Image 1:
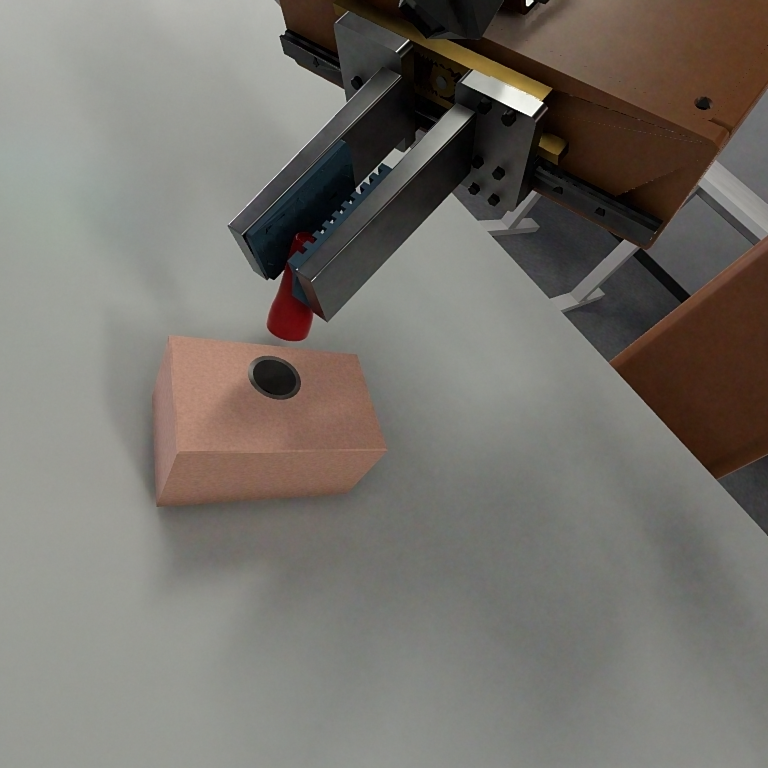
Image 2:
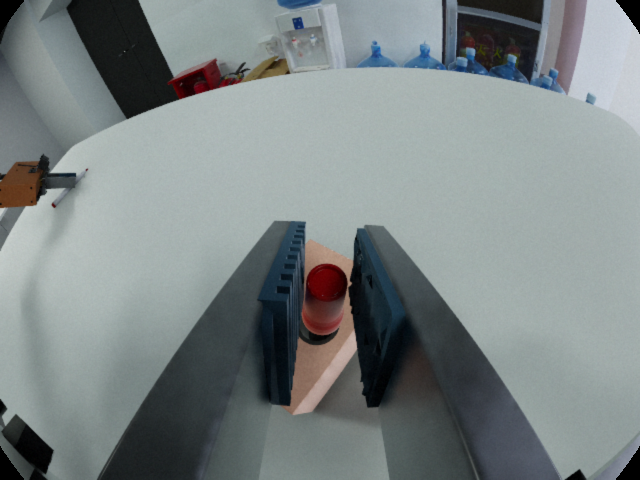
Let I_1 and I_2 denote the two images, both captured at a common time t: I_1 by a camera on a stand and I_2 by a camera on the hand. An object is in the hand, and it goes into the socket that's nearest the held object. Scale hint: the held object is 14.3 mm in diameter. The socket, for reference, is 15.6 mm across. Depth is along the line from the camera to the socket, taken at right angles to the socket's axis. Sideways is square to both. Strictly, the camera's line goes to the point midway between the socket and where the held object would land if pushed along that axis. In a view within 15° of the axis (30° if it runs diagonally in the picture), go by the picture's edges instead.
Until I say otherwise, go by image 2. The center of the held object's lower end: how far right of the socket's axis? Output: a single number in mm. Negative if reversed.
3.2
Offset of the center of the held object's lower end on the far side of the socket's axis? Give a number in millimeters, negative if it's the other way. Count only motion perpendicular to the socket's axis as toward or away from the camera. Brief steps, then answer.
Image 2: leading end at (322, 315), socket at (317, 323)
Image 1: leading end at (287, 328), socket at (275, 377)
Let g be the gap along the axis, d the offset away from image 2's camera, and s the offset to the right in image 2
s ≈ 3.2 mm
In image 2 it looks 1.2 mm out along the axis: 0.34 g + 0.94 d - 0.04 s = 1.2
In image 1 it looks 16.1 mm out along the axis: 0.67 g - 0.73 d - 0.1 s = 16.1
Solving: g = 18.7 mm, d = -5.3 mm
=> -5.3
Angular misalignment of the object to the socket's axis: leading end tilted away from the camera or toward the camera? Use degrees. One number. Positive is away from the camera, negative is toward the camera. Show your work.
Leading end at (322, 315)
30 mm back along its center line: (326, 284)
If it were straight, that would be at (301, 279)
The difference has a component of 16.6 px toward the camera
At about 3.52 px/mm, that's 16.6 / 3.52 = 4.7 mm
Its top leans asin(4.7 / 30) = 9° that way, so its leading end points away from the camera
=> 9
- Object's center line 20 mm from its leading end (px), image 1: (301, 276)
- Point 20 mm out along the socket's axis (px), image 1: (294, 340)
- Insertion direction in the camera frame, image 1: [-0.47, 0.58, 0.66]
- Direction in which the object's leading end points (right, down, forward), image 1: [-0.33, 0.74, 0.58]
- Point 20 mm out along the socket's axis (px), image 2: (306, 307)
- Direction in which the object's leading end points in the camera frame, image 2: [-0.03, 0.52, 0.85]
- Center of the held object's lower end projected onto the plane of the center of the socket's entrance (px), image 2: (330, 329)
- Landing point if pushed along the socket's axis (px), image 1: (270, 363)
